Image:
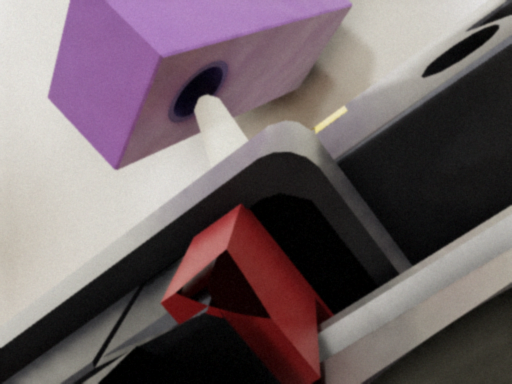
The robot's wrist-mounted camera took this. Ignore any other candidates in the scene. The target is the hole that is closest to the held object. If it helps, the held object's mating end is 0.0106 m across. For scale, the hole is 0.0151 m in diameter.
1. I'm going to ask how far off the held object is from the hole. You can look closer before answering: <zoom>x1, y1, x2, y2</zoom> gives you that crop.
<zoom>130, 20, 280, 170</zoom>
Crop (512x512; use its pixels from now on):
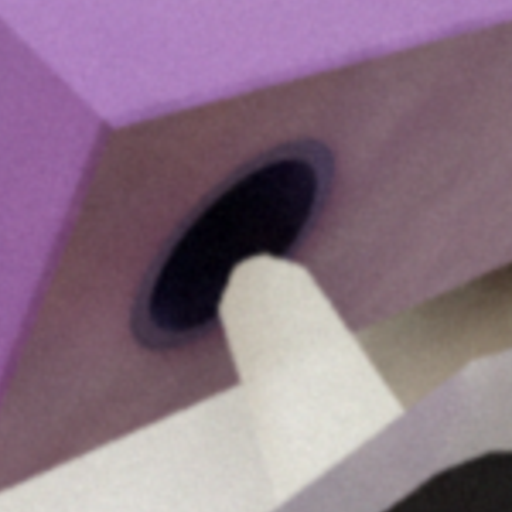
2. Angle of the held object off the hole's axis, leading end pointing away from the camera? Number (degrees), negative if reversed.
4
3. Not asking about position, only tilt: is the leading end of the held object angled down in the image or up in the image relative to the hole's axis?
up
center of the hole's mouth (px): x=234, y=247
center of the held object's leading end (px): x=251, y=267
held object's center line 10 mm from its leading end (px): x=313, y=393
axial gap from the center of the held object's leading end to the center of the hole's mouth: 2.0 mm
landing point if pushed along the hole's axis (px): x=231, y=248
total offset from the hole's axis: 0.5 mm
